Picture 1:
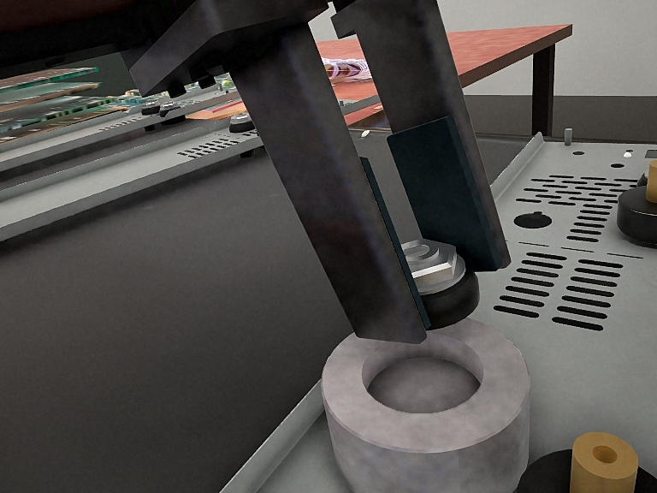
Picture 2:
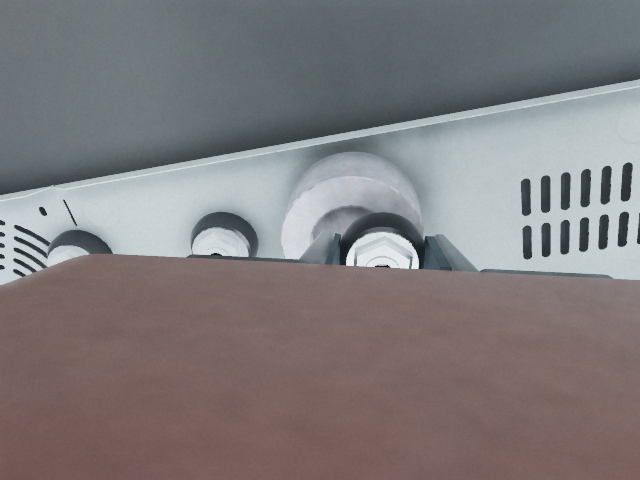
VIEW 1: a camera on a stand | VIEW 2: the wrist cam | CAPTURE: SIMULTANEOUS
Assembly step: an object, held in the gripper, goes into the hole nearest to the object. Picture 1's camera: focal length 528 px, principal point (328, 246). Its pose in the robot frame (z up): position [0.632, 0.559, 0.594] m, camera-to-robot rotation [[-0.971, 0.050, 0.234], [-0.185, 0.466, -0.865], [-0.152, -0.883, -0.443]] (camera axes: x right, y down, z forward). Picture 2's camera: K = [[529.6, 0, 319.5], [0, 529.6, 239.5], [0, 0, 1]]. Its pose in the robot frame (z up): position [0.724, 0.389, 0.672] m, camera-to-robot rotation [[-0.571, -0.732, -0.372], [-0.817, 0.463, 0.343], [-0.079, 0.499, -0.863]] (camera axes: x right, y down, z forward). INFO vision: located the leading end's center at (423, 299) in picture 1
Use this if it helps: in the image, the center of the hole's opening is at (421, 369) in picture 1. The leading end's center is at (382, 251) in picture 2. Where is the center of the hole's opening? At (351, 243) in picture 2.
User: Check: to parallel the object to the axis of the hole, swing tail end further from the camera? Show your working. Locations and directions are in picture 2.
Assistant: If it were straight, the object would be seen about 31° from end-on
It's seen about 28° from end-on
Its tail end leans 31 - 28 = 3° nearer to the camera, so its leading end points further from the camera
So: Yes

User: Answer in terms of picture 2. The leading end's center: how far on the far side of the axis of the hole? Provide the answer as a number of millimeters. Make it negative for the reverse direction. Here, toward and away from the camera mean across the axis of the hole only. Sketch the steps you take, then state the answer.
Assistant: Picture 2: leading end at (382, 251), hole at (351, 243)
Picture 1: leading end at (423, 299), hole at (421, 369)
Let g be the gap along the axis, d the offset away from picture 2's camera, and s the offset to the right in picture 2
s ≈ 10.9 mm
In picture 2 it looks 2.1 mm out along the axis: 0.51 g + 0.86 d - 0.05 s = 2.1
In picture 1 it looks 18.6 mm out along the axis: 0.76 g - 0.4 d + 0.51 s = 18.6
Solving: g = 14.3 mm, d = -5.4 mm
So: -5.4

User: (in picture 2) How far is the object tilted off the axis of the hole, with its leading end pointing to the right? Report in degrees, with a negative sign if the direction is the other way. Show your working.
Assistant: Leading end at (382, 251)
10 mm back along its center line: (382, 265)
If it were straight, that would be at (382, 266)
The difference has a component of 0.5 px to the left
At about 3.04 px/mm, that's 0.5 / 3.04 = 0.2 mm
Its tail end leans asin(0.2 / 10) = 1° that way, so its leading end points to the right
So: 1

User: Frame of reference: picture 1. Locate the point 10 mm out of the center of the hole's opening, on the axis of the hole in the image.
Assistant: (418, 339)

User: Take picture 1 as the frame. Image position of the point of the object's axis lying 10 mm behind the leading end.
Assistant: (418, 267)

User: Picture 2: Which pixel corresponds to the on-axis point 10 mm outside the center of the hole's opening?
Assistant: (351, 257)

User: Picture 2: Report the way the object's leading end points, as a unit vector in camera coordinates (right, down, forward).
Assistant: [0.10, -0.45, 0.89]

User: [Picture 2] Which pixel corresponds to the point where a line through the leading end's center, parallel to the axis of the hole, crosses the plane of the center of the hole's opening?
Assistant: (381, 231)

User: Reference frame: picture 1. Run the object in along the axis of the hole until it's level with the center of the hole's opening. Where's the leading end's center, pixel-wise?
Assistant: (427, 341)
